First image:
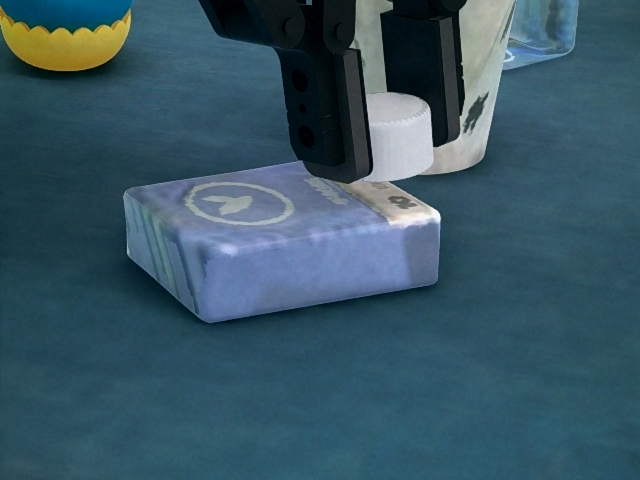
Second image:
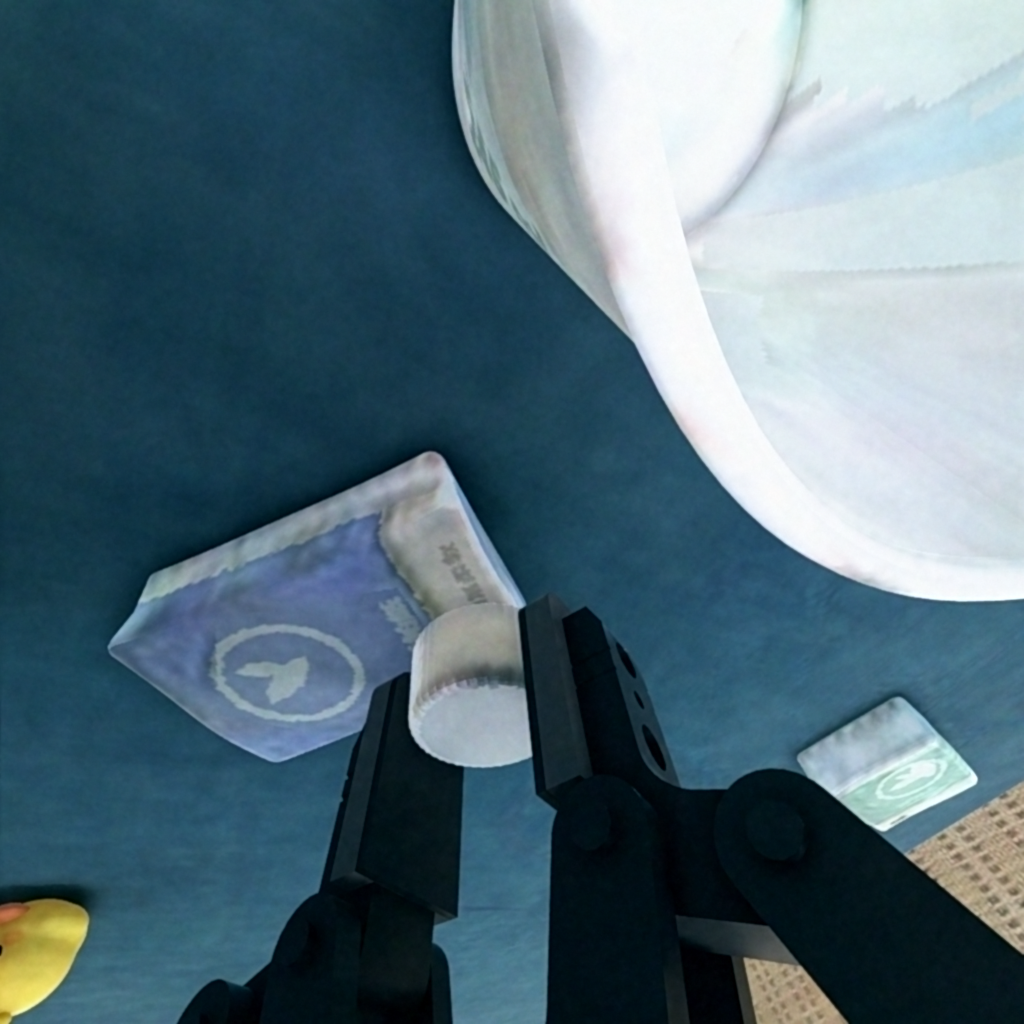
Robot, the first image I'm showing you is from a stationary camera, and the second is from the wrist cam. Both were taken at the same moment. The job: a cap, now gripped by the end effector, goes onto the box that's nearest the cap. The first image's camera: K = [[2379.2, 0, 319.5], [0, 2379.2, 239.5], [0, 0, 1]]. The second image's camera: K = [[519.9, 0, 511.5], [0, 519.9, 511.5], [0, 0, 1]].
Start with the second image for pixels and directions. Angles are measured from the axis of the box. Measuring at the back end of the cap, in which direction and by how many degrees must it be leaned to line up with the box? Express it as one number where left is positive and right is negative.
-6°
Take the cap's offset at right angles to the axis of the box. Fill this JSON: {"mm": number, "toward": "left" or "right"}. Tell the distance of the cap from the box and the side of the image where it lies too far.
{"mm": 29.1, "toward": "right"}
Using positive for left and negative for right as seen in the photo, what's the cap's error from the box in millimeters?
-29.1 mm
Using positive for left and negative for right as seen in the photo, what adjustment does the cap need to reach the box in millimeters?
+29.1 mm
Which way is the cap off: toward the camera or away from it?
Toward the camera, 6.9 mm.
